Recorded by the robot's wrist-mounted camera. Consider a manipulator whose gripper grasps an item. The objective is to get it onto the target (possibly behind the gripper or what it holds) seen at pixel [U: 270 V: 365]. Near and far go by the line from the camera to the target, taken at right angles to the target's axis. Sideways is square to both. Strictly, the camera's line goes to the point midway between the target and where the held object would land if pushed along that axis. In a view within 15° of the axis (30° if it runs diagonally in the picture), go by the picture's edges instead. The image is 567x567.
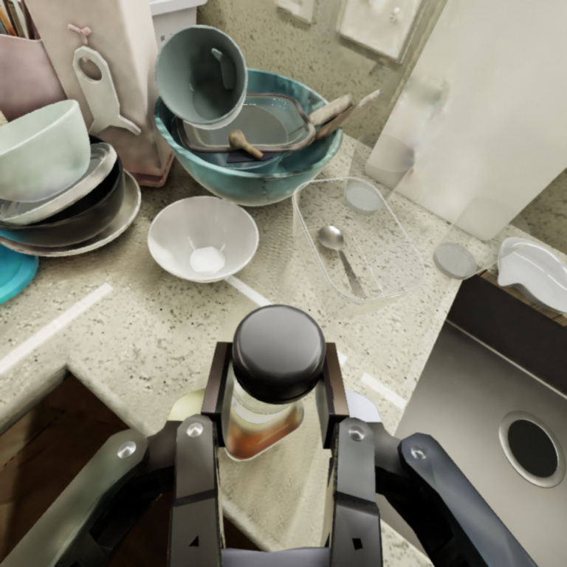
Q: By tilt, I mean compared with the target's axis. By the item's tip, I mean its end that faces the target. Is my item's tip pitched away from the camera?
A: No.
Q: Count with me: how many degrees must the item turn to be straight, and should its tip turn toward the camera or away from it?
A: 11 degrees, away from the camera.
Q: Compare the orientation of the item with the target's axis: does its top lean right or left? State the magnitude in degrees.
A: 9° left
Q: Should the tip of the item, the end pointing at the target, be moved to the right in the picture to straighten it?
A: No
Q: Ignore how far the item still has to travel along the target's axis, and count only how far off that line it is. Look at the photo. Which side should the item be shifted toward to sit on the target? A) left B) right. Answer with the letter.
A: A
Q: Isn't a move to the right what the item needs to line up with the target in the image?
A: No
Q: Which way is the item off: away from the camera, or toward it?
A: away
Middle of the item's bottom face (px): (277, 358)
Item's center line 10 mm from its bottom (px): (278, 346)
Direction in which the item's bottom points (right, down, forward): [-0.06, 0.70, 0.71]
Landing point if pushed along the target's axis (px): (274, 365)
